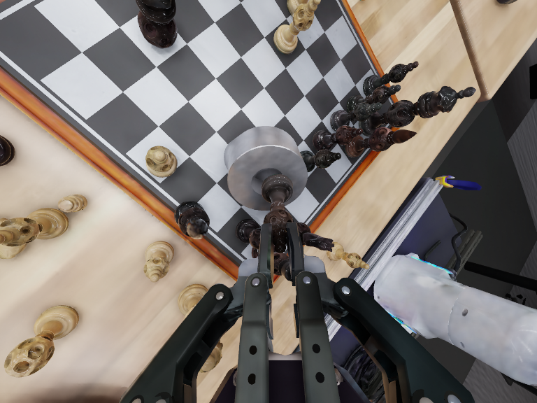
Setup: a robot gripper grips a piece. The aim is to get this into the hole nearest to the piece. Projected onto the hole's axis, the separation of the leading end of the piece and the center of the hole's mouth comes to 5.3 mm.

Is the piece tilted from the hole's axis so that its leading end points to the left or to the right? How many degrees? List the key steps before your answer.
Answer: Leading end at [277, 186]
50 mm back along its center line: [279, 229]
If it were straight, that would be at [286, 228]
The difference has a component of 7.1 px to the left
At about 1.36 px/mm, that's 7.1 / 1.36 = 5.2 mm
Its back end leans asin(5.2 / 50) = 6° that way, so its leading end points to the right
Final answer: Right, 6°

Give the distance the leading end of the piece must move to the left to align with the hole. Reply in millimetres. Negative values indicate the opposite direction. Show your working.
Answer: Leading end at [277, 186], hole at [268, 182]
Gap along the axis ≈ 5.3 mm
Pushed straight in, it lands at [276, 182]
Its miss has a component of 8.0 px to the right
Scale that way ≈ 1.09 px/mm
Offset = 8.0 / 1.09 = 7.3 mm
Final answer: 7.3

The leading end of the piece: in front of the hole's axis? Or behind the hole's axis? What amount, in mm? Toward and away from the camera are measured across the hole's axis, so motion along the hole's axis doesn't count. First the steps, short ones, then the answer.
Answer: Leading end at [277, 186], hole at [268, 182]
Gap along the axis ≈ 5.3 mm
Pushed straight in, it lands at [276, 182]
Its miss has a component of 2.3 px away from the viewer
Scale that way ≈ 0.86 px/mm
Offset = 2.3 / 0.86 = 2.7 mm
Final answer: Behind, 2.7 mm
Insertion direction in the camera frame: [-0.11, -0.67, 0.74]
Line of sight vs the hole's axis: 37°
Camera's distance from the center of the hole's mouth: 19.6 cm
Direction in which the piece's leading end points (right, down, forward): [-0.01, -0.68, 0.73]
